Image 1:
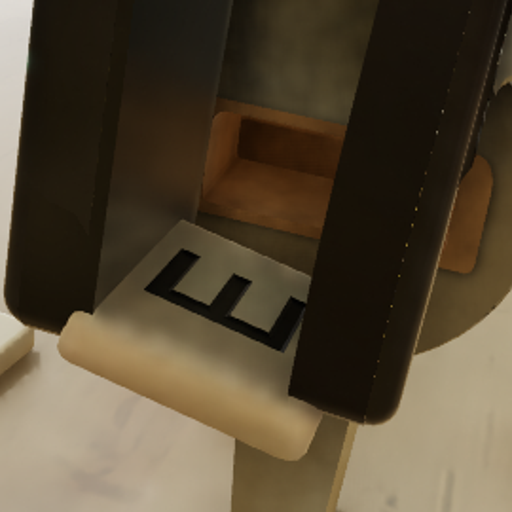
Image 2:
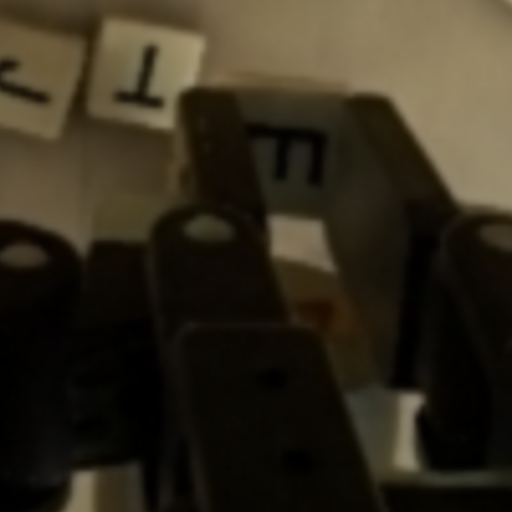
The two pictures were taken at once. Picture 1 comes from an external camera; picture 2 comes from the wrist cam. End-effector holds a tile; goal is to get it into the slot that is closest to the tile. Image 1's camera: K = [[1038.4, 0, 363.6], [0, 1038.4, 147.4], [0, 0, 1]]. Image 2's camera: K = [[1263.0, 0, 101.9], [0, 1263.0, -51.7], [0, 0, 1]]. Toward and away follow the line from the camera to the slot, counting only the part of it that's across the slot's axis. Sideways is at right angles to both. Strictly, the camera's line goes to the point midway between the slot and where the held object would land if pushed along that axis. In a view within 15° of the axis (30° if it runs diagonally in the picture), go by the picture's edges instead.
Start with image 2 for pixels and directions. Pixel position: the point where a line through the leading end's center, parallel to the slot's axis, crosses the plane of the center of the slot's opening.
(265, 305)
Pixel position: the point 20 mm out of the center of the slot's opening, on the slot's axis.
(263, 176)
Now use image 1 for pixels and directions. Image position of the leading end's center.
(259, 273)
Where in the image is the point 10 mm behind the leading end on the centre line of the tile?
(222, 326)
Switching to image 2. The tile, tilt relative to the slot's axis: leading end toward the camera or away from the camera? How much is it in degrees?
away, 4°
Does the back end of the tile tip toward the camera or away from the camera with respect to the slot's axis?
toward
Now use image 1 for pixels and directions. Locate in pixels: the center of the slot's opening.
(327, 182)
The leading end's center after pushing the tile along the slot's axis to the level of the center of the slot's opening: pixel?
(300, 206)
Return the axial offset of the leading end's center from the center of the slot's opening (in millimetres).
13.8 mm
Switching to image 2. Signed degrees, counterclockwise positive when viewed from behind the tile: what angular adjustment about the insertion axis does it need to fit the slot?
+12
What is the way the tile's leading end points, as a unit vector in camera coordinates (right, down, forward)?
[-0.05, 0.96, 0.27]
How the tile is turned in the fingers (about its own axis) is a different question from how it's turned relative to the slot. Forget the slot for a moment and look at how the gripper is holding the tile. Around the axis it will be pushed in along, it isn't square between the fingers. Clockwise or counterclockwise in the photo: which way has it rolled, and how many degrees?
clockwise, 9 degrees
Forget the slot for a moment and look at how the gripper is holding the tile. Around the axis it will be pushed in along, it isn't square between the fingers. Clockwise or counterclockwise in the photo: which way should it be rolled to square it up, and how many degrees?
counterclockwise, 9 degrees
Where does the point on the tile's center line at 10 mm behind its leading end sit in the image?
(279, 144)
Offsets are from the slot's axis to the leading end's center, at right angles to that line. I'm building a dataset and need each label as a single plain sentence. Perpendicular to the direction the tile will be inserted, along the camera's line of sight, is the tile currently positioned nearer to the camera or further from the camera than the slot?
It is positioned further from the camera.
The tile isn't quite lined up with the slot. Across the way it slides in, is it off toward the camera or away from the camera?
away
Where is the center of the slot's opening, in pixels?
(252, 316)
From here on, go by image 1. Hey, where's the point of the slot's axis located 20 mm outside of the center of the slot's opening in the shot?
(270, 283)
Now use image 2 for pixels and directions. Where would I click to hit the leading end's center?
(272, 211)
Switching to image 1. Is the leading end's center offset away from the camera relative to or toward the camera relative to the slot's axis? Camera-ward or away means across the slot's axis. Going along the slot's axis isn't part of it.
away
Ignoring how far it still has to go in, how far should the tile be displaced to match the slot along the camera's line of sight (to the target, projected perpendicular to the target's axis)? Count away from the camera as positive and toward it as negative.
-3.7 mm
